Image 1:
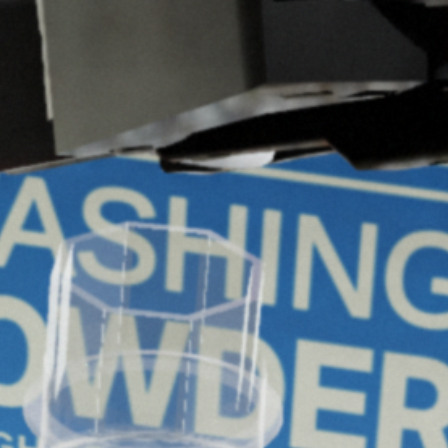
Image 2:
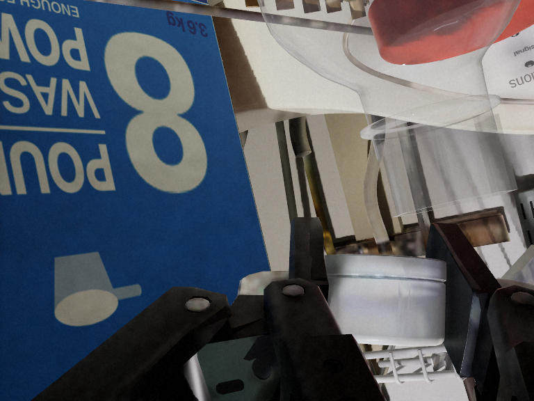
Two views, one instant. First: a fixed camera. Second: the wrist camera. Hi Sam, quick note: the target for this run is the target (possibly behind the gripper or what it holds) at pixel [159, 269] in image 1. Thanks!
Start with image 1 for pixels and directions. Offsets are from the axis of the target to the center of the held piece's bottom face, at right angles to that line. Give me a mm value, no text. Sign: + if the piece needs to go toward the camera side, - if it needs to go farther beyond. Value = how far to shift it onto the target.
24
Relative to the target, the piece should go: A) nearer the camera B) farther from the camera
A
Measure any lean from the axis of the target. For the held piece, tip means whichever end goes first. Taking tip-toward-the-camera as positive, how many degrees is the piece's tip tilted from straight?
8 degrees
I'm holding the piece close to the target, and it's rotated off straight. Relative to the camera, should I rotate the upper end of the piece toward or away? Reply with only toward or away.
toward
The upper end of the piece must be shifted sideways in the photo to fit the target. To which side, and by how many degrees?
Left, 13°
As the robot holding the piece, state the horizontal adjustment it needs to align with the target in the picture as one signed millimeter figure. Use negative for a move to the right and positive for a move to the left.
-2 mm
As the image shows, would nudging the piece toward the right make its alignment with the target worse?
No
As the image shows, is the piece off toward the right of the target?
No
